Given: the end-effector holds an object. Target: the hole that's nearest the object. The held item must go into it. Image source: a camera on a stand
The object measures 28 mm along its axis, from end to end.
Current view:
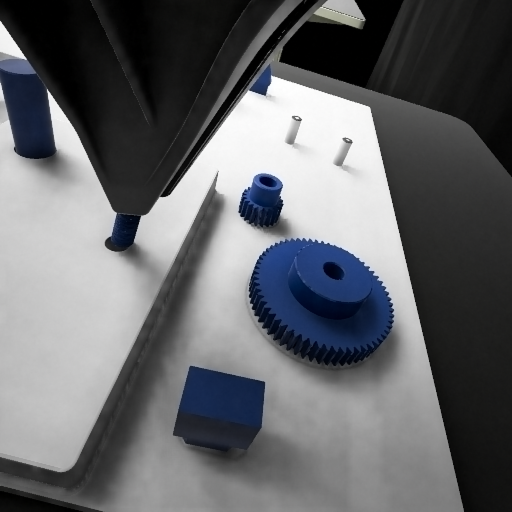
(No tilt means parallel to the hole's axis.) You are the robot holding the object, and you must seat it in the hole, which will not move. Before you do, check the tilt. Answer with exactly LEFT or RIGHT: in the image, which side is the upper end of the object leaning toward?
RIGHT

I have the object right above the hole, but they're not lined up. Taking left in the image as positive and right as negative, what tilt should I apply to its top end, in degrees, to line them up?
10°

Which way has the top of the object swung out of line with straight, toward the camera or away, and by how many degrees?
Toward the camera, 6°

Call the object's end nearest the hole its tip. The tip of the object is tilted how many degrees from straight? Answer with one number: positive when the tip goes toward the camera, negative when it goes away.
-6°
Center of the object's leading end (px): (122, 239)
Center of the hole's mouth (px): (117, 243)
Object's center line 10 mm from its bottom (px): (127, 222)
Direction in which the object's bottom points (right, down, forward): [-0.42, 0.62, 0.67]
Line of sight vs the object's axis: 42 deg
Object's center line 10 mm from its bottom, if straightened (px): (122, 219)
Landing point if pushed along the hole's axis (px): (122, 243)
